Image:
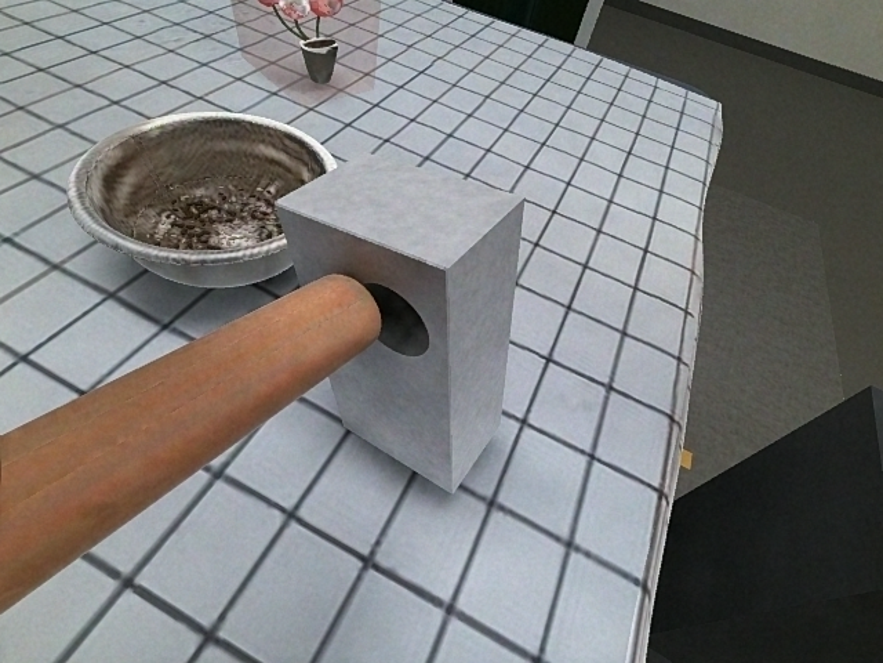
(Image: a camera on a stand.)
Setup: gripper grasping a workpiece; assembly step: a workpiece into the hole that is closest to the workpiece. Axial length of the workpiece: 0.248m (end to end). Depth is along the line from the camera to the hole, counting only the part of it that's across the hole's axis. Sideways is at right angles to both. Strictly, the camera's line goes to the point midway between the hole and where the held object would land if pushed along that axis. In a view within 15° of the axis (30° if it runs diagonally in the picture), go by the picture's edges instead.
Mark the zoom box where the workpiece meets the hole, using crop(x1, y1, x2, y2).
crop(30, 170, 470, 610)
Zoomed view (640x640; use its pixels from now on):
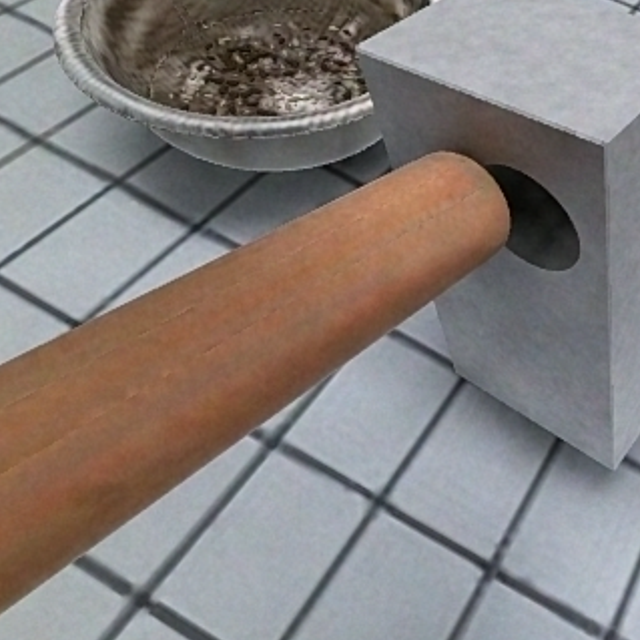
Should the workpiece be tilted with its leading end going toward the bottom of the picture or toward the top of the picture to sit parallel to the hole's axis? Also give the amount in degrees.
up, 6°
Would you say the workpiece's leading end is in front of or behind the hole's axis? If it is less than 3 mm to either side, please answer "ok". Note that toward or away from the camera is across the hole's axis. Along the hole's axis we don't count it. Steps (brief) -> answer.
Leading end at (468, 200), hole at (523, 219)
Gap along the axis ≈ 3.1 mm
Pushed straight in, it lands at (477, 193)
Its miss has a component of 16.7 px away from the viewer
Scale that way ≈ 2.34 px/mm
Offset = 16.7 / 2.34 = 7.1 mm
Answer: behind
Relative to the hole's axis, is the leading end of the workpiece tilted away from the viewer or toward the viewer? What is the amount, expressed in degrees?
away, 11°
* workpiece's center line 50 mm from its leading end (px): (271, 319)
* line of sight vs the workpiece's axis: 50°
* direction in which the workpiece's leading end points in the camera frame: [0.52, -0.44, 0.74]
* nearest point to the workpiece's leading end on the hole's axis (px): (514, 227)
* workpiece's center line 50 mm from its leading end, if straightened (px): (280, 357)
